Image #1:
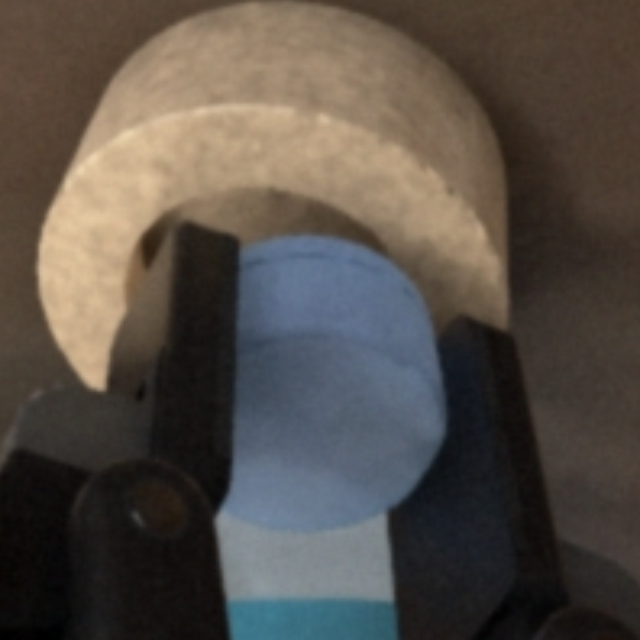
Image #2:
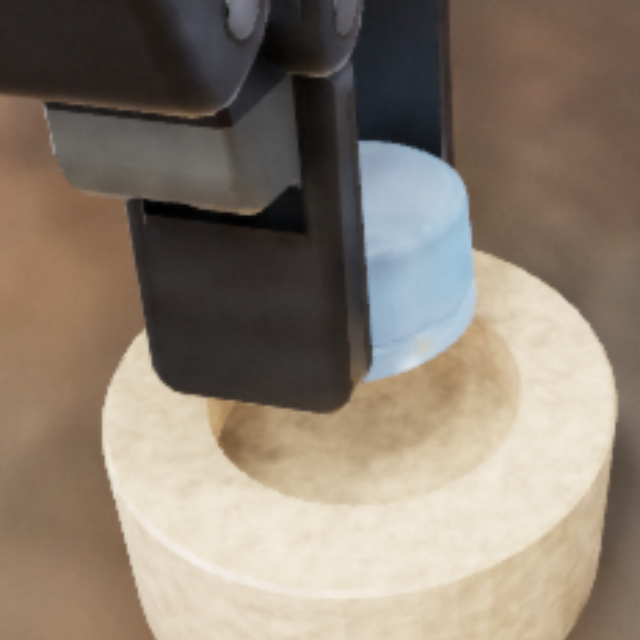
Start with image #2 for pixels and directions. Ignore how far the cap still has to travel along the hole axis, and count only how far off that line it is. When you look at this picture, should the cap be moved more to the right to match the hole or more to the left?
right

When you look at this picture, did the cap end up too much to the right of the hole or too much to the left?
left

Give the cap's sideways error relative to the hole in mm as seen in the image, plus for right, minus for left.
-2.1 mm

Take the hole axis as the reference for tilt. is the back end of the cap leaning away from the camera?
yes

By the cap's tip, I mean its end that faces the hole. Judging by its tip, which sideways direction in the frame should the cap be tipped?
Left

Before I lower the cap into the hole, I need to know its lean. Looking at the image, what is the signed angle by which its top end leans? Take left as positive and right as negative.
3°

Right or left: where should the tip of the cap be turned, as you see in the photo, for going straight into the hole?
left

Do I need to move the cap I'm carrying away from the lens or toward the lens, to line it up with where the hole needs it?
I need to move it toward the lens.
